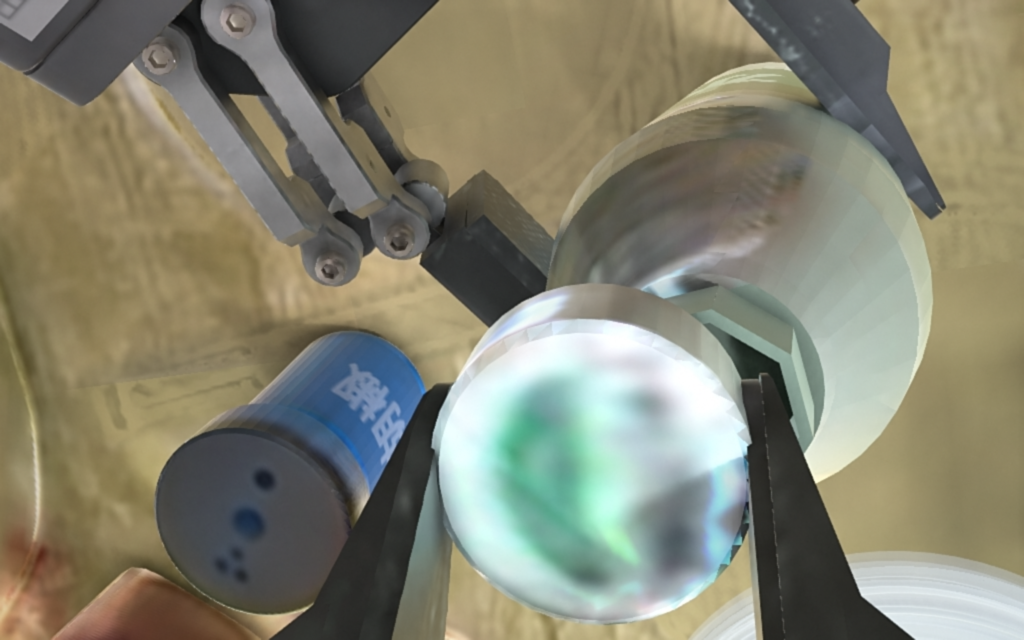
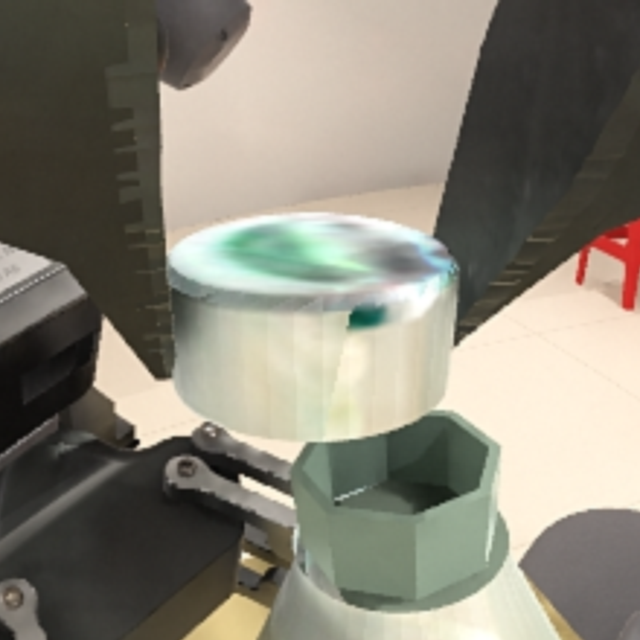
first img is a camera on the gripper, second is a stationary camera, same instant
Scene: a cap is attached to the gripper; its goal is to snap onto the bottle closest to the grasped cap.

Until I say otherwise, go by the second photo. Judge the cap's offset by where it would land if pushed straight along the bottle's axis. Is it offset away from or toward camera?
Away
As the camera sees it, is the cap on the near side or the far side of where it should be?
the far side
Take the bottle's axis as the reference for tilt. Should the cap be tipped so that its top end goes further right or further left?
left
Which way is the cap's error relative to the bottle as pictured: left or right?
Left
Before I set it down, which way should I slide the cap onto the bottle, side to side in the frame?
Right
